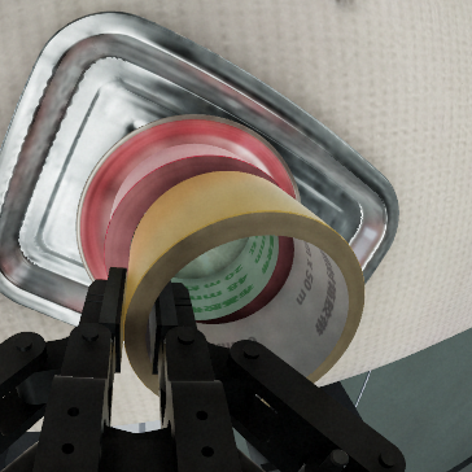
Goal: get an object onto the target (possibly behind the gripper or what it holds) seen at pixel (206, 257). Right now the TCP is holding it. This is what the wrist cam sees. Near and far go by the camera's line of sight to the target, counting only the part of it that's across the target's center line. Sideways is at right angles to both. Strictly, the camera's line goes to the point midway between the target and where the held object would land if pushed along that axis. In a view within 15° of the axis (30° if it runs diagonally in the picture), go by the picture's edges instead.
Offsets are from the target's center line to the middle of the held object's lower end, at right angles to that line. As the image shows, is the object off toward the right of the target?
Yes
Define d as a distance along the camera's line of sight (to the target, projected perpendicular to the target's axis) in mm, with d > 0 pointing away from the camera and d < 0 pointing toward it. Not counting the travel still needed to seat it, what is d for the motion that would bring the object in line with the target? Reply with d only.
-4.5
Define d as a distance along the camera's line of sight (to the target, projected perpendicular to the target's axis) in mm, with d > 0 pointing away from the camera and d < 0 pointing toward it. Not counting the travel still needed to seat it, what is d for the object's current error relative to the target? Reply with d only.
4.5
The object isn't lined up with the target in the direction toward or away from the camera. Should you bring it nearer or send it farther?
Nearer
